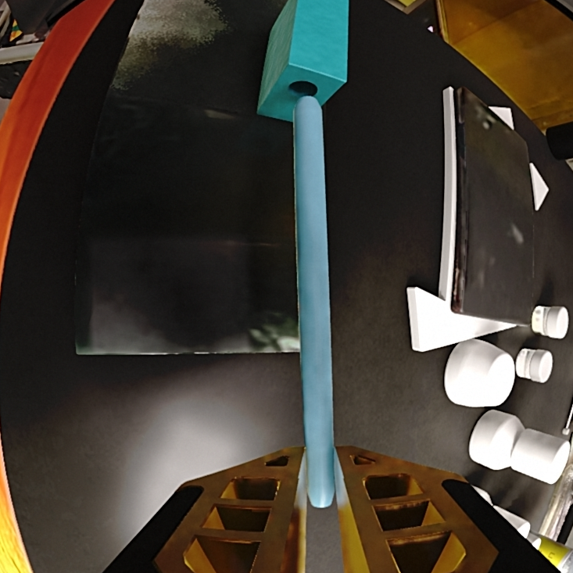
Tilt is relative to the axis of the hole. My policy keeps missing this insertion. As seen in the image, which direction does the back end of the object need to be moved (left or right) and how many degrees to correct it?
Left, 5 degrees

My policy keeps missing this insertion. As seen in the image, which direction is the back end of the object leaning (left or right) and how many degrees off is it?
Right, 5 degrees

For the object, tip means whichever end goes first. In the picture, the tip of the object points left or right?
left

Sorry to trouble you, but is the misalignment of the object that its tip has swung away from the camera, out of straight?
Yes

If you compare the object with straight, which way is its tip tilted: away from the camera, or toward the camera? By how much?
Away from the camera, 6 degrees

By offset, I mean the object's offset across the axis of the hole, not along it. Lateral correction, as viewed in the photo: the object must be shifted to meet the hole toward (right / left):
Left

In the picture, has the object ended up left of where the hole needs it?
No

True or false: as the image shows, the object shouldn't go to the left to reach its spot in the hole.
False

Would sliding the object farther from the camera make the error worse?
No

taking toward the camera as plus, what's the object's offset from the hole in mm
+5.8 mm

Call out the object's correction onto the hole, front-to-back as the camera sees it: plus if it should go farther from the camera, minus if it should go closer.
+5.8 mm
